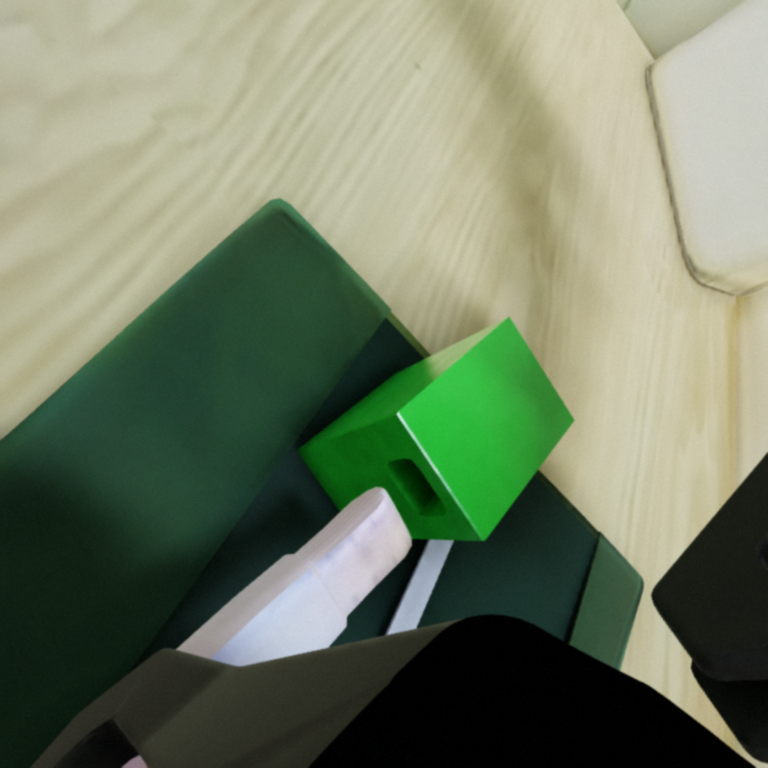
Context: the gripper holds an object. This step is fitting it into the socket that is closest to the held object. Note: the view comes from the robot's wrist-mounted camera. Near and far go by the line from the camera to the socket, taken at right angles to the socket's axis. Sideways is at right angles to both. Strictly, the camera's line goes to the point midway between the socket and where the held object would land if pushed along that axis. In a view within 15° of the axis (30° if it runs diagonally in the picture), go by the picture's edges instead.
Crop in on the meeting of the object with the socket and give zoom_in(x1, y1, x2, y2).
zoom_in(190, 380, 510, 700)
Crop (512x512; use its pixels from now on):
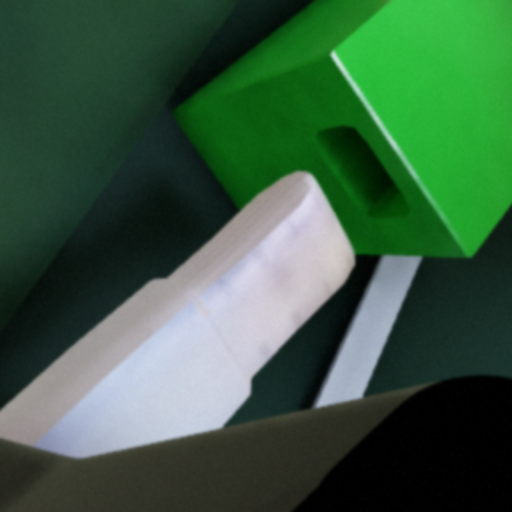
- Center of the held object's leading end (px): x=325, y=212
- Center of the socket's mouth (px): x=359, y=173
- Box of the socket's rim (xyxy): [306, 122, 417, 218]
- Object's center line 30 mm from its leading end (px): x=136, y=396
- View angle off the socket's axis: 61 degrees
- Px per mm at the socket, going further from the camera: 3.6
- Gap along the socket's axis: 9 mm
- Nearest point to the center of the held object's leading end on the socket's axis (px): x=319, y=216
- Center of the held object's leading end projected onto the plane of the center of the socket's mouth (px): x=366, y=169
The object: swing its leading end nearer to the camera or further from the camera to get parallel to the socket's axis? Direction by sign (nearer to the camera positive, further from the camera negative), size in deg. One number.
-1
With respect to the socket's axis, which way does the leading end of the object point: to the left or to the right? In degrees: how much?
Right, 2 degrees
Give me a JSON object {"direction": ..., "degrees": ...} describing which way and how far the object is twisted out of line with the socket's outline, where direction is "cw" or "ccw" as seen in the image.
{"direction": "cw", "degrees": 10}
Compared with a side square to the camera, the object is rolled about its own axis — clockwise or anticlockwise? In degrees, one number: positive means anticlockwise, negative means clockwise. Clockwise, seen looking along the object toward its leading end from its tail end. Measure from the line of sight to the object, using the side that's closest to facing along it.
-30
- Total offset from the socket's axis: 2 mm
